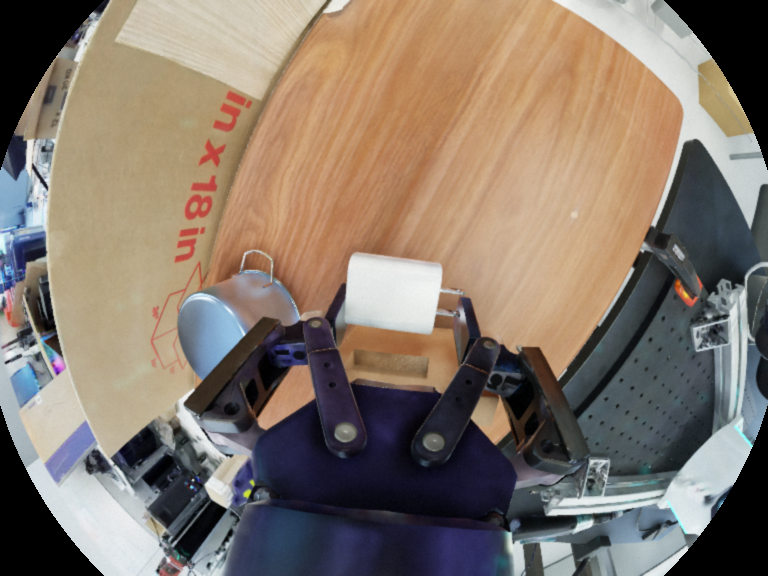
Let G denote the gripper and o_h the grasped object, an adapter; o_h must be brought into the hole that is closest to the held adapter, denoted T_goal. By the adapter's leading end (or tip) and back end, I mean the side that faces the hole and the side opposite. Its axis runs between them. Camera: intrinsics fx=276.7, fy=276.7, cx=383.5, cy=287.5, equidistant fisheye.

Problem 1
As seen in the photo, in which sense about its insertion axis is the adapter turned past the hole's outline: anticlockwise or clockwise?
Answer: anticlockwise
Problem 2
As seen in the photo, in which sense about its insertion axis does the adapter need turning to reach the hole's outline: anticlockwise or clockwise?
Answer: clockwise
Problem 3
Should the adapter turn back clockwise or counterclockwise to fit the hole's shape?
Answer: clockwise
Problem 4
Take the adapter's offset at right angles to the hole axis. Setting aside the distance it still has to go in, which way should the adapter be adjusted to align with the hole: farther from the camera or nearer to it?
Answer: Nearer
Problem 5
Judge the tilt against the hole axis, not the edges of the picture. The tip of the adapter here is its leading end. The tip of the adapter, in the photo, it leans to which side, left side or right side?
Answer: left
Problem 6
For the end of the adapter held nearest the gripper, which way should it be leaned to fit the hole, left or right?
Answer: left
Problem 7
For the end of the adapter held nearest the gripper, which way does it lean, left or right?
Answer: right
